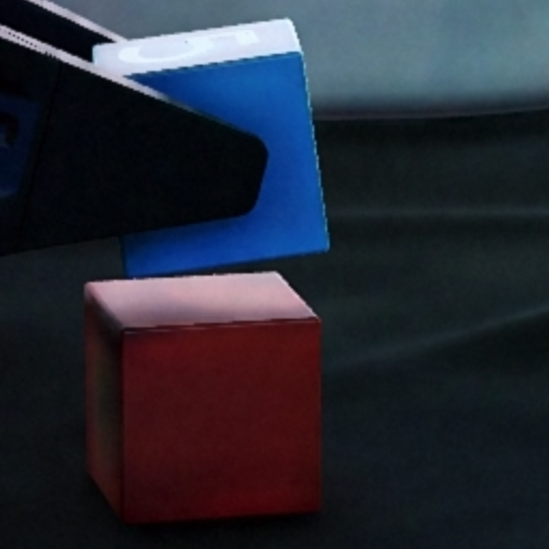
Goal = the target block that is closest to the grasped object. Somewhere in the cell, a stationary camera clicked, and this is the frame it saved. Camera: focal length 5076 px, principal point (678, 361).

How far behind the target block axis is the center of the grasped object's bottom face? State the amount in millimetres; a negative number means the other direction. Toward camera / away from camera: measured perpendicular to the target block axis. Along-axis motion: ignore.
-3.4
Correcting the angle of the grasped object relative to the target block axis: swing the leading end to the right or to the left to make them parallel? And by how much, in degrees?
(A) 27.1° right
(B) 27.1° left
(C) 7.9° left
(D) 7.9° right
C
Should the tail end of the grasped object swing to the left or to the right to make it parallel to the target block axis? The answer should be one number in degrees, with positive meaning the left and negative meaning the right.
-7.9
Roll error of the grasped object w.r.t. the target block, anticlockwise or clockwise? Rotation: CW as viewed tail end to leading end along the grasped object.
clockwise
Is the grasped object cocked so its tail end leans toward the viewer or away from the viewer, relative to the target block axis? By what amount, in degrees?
1.5° away
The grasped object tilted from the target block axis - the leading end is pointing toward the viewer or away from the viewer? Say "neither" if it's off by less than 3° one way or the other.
neither
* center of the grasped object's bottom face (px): (223, 245)
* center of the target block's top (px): (201, 298)
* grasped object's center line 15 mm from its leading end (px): (209, 146)
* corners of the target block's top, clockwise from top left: (82, 279), (278, 269), (323, 318), (119, 329)
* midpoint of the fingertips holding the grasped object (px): (250, 160)
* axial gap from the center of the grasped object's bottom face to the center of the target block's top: 9.0 mm
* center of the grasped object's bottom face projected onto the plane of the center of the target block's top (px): (223, 304)
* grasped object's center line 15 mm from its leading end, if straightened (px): (223, 146)
